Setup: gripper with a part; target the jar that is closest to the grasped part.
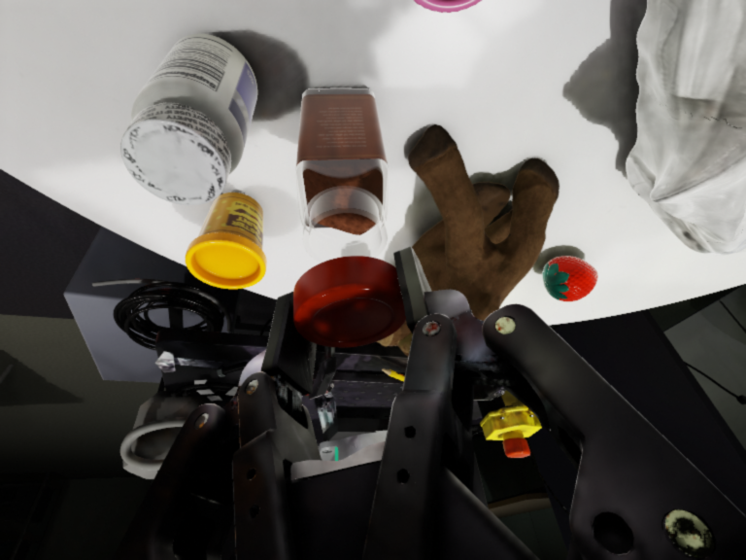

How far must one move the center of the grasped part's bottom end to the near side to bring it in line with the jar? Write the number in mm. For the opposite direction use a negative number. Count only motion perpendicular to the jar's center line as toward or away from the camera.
-0.1

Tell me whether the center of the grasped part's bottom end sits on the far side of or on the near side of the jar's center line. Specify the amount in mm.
Near side, 0.1 mm

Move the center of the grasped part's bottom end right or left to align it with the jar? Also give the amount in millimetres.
Left, 0.4 mm

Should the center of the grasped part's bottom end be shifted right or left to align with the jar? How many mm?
Left, 0.4 mm

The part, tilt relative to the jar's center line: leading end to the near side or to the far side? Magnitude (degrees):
Near side, 1°
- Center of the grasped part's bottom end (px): (349, 292)
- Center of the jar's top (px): (345, 241)
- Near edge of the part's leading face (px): (347, 255)
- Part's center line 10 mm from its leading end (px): (352, 313)
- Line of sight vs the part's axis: 55°
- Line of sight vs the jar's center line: 46°
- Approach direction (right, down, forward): [-0.09, -0.79, 0.61]
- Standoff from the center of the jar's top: 28.6 mm
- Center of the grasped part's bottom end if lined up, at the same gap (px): (348, 292)
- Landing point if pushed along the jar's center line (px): (346, 240)
